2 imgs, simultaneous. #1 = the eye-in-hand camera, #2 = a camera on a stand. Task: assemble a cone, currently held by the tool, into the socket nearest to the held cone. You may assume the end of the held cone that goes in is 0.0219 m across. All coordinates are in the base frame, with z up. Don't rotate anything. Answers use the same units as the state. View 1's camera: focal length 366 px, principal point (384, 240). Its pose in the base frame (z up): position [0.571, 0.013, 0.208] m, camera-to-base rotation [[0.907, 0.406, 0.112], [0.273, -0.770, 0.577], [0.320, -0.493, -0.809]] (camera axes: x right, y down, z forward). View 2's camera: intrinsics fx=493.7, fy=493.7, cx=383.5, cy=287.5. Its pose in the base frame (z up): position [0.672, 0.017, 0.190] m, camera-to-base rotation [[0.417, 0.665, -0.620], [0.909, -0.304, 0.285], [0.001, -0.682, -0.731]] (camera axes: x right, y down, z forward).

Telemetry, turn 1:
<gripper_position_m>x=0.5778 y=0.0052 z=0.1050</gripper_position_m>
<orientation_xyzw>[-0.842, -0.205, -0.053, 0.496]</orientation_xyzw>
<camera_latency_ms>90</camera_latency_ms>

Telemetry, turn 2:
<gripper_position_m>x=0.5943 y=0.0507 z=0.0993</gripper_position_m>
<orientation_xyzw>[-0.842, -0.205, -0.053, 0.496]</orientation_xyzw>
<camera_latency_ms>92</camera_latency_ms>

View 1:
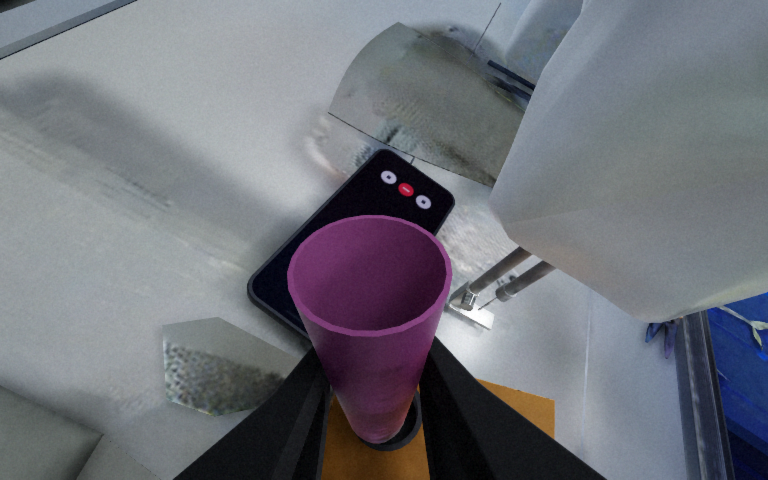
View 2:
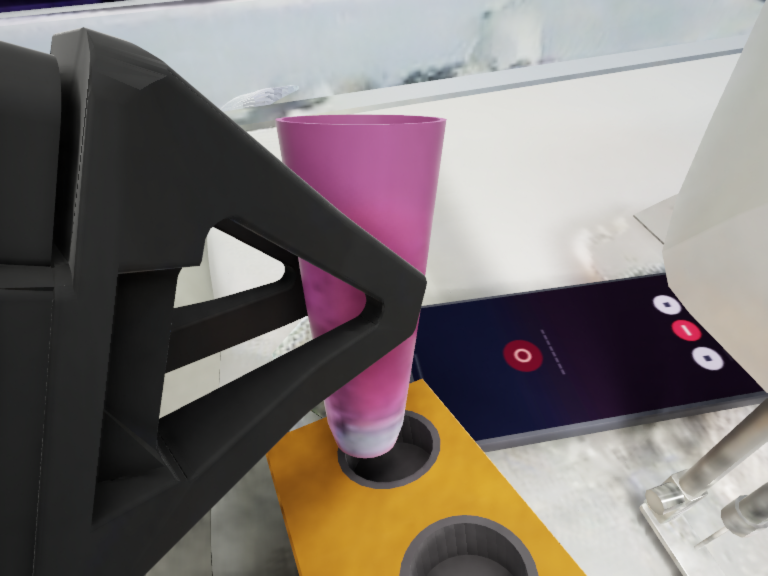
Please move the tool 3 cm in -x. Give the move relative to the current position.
x=-0.0300 y=0.0000 z=0.0000

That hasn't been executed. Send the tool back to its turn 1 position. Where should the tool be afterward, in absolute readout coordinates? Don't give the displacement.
x=0.5778 y=0.0052 z=0.1050

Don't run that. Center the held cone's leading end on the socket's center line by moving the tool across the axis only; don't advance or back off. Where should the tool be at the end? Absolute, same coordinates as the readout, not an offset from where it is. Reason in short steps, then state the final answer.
Now at x=0.5943 y=0.0507 z=0.0993
Move by x=0.0018 y=0.0054 z=0.0007
x: 0.5943 + 0.0018 = 0.5961
y: 0.0507 + 0.0054 = 0.0561
z: 0.0993 + 0.0007 = 0.1000
So: x=0.5961 y=0.0561 z=0.1000
